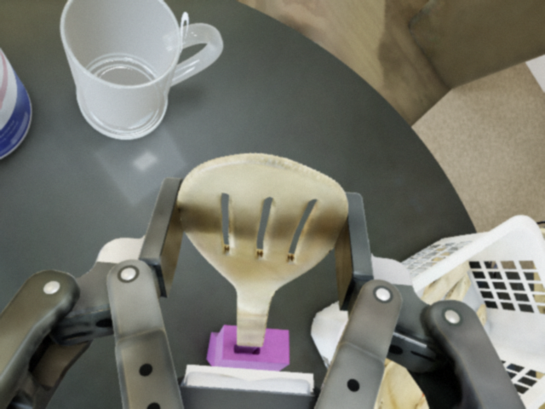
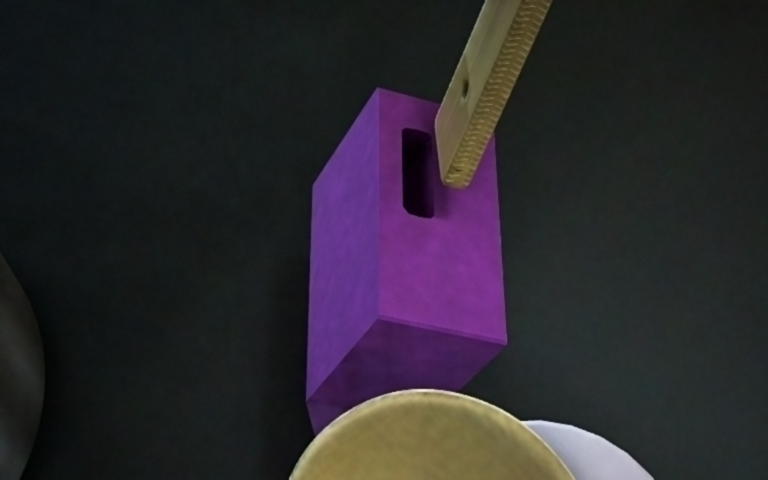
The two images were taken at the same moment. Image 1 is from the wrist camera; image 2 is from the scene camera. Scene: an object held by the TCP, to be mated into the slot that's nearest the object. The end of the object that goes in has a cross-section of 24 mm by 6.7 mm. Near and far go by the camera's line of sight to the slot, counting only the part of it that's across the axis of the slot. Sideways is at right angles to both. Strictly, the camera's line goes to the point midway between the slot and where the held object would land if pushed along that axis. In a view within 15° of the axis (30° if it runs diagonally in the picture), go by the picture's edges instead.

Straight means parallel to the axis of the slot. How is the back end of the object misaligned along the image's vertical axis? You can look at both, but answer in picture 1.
Tilted down

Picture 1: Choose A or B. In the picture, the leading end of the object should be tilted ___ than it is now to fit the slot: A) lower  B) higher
A

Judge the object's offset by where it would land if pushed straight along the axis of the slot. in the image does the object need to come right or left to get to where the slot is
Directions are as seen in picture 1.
left

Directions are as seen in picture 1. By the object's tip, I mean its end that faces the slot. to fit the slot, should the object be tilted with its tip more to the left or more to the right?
left

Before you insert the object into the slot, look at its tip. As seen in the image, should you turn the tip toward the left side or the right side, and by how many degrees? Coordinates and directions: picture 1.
The left side, 11 degrees

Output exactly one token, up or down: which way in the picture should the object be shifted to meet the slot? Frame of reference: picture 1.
down

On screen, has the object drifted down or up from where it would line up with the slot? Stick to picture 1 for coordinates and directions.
Up
